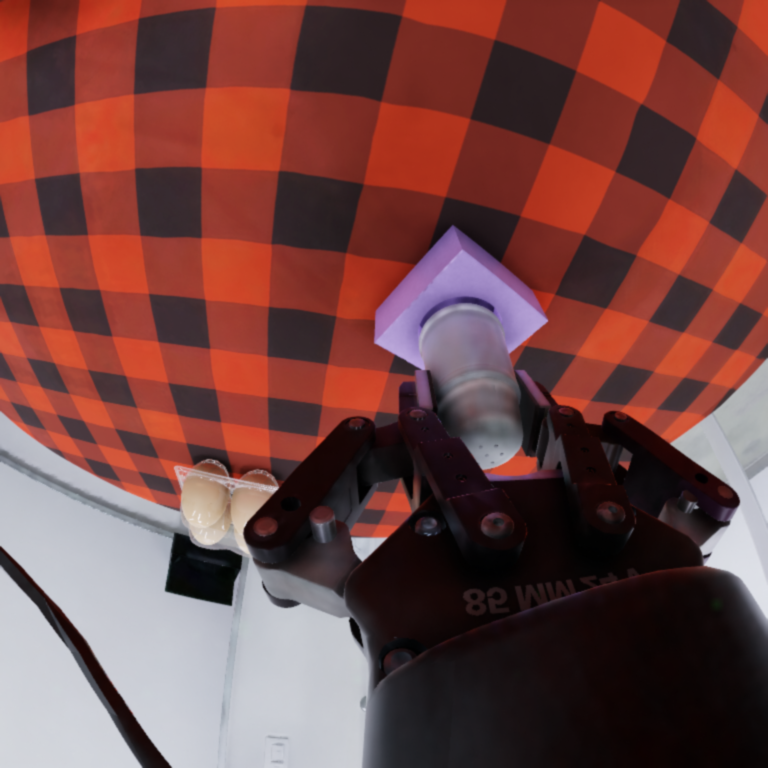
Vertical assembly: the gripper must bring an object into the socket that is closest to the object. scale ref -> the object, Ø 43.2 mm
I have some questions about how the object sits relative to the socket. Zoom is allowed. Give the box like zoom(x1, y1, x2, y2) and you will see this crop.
zoom(340, 270, 620, 550)
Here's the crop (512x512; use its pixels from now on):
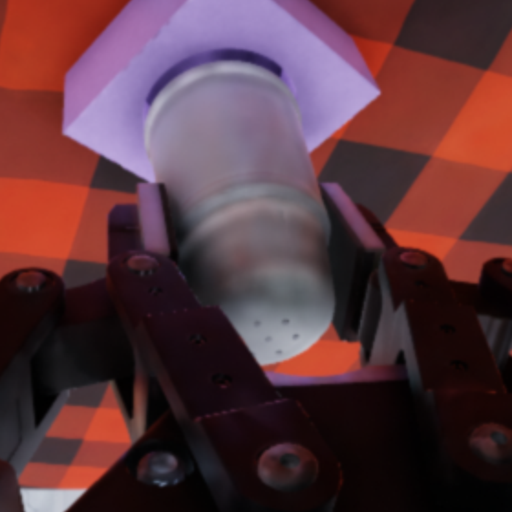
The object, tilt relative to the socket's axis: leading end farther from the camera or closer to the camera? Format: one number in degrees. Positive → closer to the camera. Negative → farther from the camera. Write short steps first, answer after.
Leading end at (222, 128)
50 mm back along its center line: (252, 257)
If it were straight, that would be at (252, 272)
The difference has a component of 13.5 px closer to the camera
At about 2.84 px/mm, that's 13.5 / 2.84 = 4.8 mm
Its rear end leans asin(4.8 / 50) = 6° that way, so its leading end points farther from the camera
Answer: -6
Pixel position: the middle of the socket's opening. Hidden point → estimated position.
(221, 115)
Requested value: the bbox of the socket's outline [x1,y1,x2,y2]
[142, 48, 297, 172]
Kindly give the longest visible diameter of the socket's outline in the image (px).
156 px
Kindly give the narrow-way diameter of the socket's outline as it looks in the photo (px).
122 px
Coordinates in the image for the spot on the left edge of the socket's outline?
(144, 132)
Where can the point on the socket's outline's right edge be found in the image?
(297, 97)
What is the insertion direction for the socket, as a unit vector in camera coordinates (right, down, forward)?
[0.01, -0.71, 0.70]
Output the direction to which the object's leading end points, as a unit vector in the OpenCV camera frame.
[0.03, -0.64, 0.76]
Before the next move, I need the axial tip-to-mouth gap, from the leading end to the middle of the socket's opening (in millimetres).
5.6 mm
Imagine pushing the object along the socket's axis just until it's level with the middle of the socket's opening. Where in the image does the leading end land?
(219, 116)
